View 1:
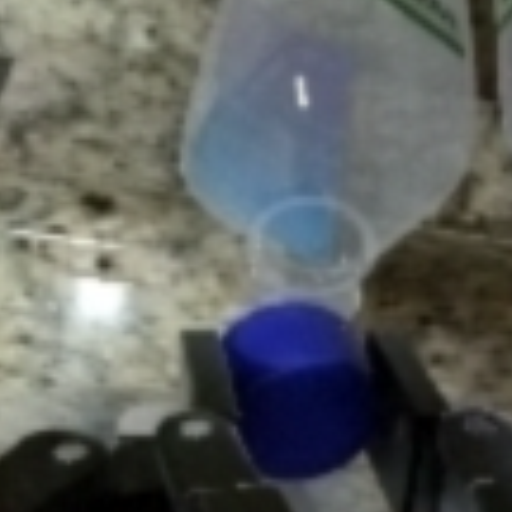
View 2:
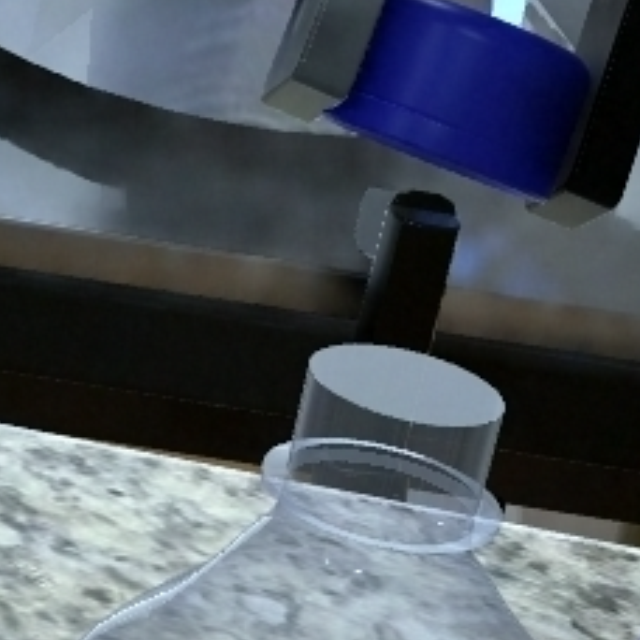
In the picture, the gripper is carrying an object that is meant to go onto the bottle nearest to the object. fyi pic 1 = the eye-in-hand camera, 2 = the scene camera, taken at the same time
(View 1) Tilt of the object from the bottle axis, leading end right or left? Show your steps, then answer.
Leading end at [286, 367]
10 mm back along its center line: [293, 399]
If it were straight, that would be at [282, 409]
The difference has a component of 10.3 px right
At about 5.28 px/mm, that's 10.3 / 5.28 = 2.0 mm
Its rear end leans asin(2.0 / 10) = 12° that way, so its leading end points left
=> Left

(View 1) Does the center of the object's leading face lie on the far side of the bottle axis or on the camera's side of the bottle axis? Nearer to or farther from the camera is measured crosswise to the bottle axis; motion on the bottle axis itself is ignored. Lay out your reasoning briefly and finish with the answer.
View 1: leading end at [286, 367], bottle at [304, 297]
View 2: leading end at [430, 159], bottle at [406, 384]
Let g be the gap along the axis, d the offset away from view 1's camera, and s the offset to the right in view 1
s ≈ -2.0 mm
In view 1 it looks 14.0 mm out along the axis: 0.75 g + 0.66 d = 14.0
In view 2 it looks 27.6 mm out along the axis: 0.94 g - 0.33 d + 0.08 s = 27.6
Solving: g = 26.4 mm, d = -8.8 mm
=> Camera's side

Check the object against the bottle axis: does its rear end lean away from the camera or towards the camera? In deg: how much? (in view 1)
17 degrees towards
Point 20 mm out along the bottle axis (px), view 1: [296, 369]
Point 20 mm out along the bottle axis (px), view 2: [444, 234]
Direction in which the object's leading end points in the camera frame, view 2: [-0.36, 0.93, 0.01]
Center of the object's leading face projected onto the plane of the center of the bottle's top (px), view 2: [381, 354]
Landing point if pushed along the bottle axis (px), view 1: [298, 268]

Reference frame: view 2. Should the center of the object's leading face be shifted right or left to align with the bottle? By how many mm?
4.0 mm right
